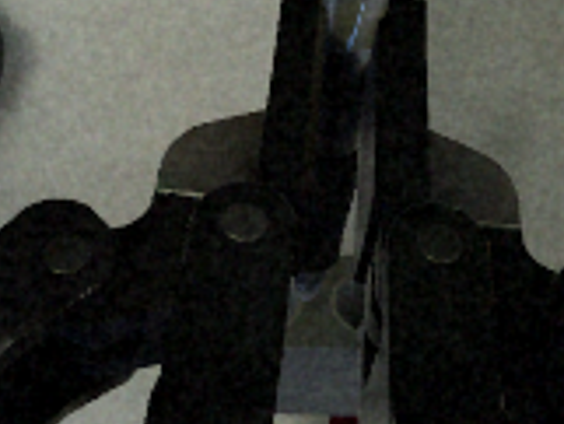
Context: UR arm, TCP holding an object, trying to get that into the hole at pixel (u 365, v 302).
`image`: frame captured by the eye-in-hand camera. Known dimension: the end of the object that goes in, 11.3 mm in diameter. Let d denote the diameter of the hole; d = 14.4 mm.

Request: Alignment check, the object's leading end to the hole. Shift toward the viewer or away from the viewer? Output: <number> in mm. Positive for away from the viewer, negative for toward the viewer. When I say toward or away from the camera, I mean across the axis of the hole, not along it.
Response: 4
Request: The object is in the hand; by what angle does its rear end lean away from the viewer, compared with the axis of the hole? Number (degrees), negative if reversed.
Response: -1
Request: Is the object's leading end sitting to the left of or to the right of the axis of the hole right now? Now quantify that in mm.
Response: Left, 14 mm
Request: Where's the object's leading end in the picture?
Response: (305, 293)
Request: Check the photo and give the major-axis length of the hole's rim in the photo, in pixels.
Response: 61 px
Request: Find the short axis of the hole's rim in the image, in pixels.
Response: 53 px
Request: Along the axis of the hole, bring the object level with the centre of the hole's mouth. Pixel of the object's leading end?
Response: (304, 304)
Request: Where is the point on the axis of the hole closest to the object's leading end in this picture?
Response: (368, 291)
